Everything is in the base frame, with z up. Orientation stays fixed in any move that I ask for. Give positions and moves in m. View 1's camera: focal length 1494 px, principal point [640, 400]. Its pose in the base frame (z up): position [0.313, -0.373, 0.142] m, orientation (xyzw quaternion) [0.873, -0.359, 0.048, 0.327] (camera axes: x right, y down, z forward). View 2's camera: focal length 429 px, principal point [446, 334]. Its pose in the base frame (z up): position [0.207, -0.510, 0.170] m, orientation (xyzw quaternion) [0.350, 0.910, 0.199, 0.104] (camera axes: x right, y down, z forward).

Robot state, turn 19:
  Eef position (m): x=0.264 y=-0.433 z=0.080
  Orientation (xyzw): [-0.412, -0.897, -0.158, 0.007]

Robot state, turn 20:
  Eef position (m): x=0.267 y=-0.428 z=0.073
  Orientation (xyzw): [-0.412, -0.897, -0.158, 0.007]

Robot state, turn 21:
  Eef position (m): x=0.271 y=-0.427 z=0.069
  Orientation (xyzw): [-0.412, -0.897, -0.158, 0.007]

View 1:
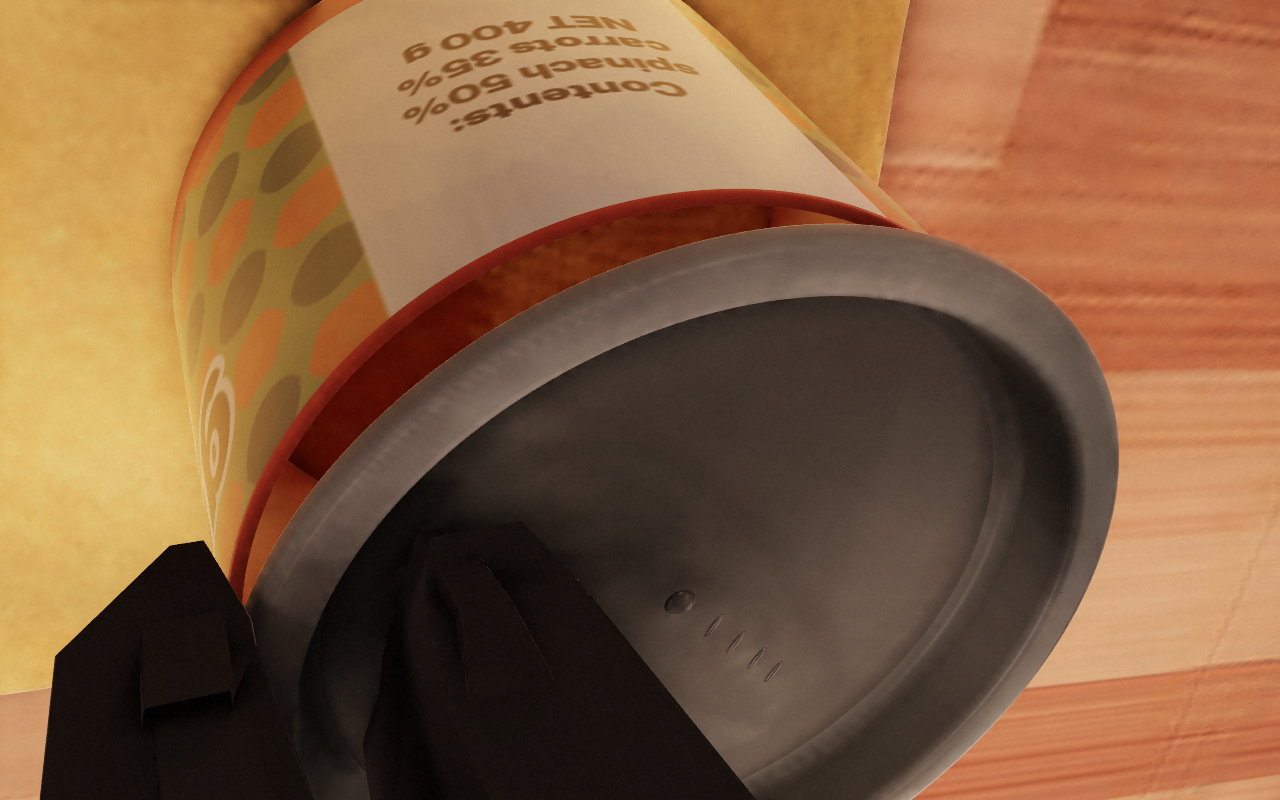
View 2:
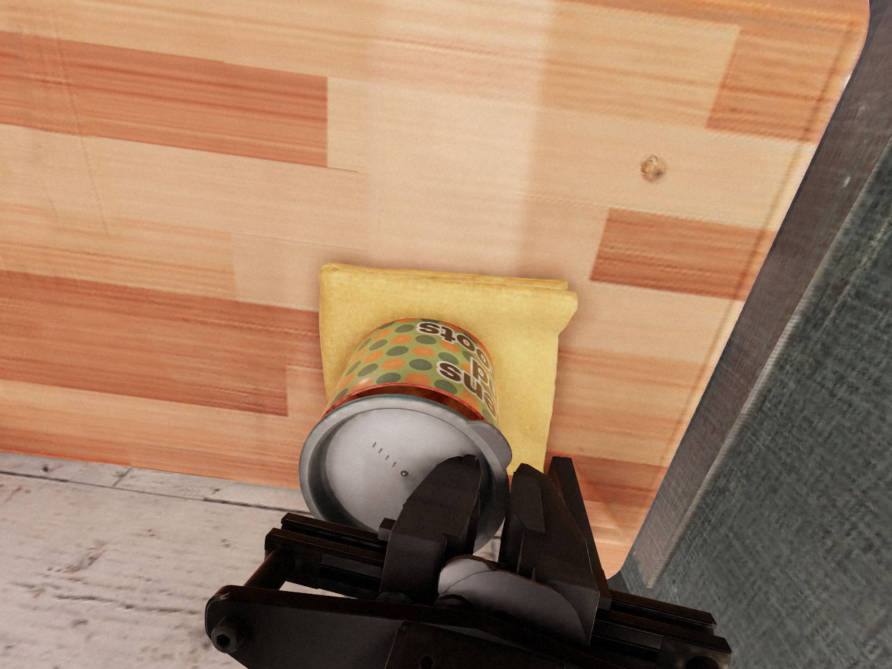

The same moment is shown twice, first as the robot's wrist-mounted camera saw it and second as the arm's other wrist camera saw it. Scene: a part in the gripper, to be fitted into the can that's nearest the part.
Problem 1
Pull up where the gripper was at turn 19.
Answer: x=0.264 y=-0.433 z=0.080
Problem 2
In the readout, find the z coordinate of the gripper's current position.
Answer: 0.069
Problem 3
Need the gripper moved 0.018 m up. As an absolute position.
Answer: x=0.271 y=-0.427 z=0.087
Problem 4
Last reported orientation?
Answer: [-0.412, -0.897, -0.158, 0.007]
